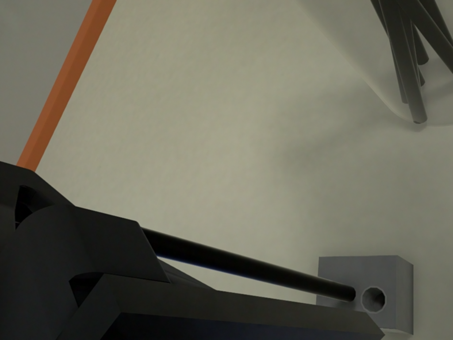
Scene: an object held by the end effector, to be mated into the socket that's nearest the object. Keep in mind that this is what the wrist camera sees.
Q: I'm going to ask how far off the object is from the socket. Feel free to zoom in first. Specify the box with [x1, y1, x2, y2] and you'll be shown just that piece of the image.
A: [290, 240, 390, 340]
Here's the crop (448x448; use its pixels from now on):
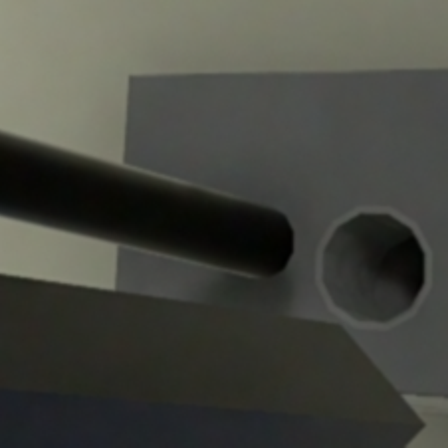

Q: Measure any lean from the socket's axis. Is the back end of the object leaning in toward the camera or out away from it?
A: away

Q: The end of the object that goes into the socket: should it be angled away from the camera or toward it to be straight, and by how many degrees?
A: Away from the camera, 4°

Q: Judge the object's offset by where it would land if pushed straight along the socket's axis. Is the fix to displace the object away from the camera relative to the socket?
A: No

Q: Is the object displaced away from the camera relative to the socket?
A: Yes

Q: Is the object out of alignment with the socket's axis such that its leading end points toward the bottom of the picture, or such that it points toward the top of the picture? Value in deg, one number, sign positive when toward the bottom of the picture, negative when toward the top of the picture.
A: -4

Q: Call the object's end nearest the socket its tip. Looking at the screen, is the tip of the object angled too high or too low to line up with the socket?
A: Too high
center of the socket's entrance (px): (372, 267)
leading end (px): (262, 241)
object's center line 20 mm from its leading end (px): (169, 217)
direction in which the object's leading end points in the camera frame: [0.69, 0.30, 0.66]
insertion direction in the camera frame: [0.61, 0.35, 0.71]
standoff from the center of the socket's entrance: 11 mm
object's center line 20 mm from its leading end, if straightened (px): (184, 210)
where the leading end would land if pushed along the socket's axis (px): (301, 257)
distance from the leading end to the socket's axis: 9 mm
